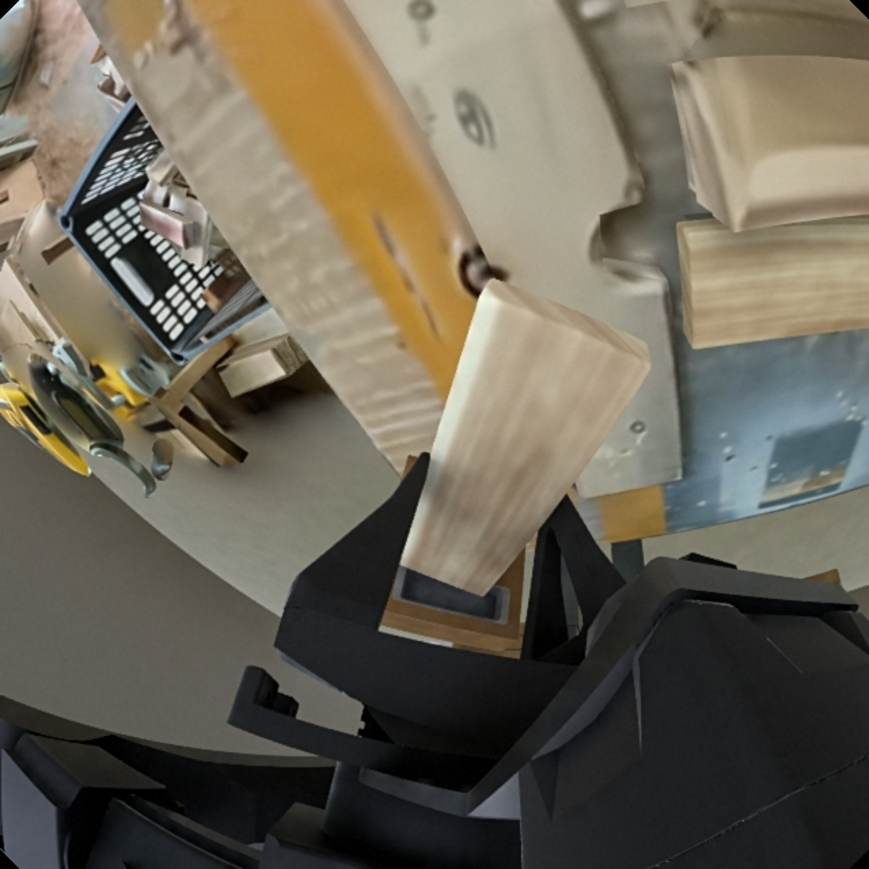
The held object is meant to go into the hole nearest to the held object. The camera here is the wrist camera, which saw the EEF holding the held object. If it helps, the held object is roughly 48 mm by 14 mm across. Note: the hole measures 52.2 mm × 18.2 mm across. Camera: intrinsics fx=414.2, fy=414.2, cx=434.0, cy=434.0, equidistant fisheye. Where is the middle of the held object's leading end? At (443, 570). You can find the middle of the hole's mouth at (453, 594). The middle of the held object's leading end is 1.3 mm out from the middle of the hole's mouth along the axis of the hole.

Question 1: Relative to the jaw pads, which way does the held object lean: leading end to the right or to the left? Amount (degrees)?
left, 1 degree

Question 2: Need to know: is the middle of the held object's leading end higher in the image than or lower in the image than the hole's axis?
higher

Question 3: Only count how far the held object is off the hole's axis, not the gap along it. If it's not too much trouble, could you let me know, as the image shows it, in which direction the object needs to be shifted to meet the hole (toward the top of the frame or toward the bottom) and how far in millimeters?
Toward the bottom of the frame, 12.5 mm

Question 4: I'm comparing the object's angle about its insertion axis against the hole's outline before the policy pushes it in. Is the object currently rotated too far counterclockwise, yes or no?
No.

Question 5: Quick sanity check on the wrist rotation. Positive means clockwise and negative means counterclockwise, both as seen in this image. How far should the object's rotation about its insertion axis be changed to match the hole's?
-9°

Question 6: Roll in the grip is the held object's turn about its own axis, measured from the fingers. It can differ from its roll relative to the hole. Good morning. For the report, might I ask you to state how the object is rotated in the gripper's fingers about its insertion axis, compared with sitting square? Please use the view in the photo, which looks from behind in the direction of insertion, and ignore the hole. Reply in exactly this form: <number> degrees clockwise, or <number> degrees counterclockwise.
9 degrees clockwise

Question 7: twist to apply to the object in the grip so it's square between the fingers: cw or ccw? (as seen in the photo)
ccw

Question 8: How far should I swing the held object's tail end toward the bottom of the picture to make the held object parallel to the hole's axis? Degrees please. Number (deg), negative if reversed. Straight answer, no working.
2

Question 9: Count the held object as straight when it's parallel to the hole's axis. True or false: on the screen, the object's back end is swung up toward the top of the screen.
True
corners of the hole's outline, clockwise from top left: (407, 566), (503, 589), (500, 621), (399, 598)
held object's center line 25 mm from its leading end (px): (455, 548)
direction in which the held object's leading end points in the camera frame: [-0.21, 0.68, 0.71]
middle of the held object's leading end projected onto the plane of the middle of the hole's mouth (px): (443, 571)
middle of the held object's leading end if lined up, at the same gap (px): (454, 593)
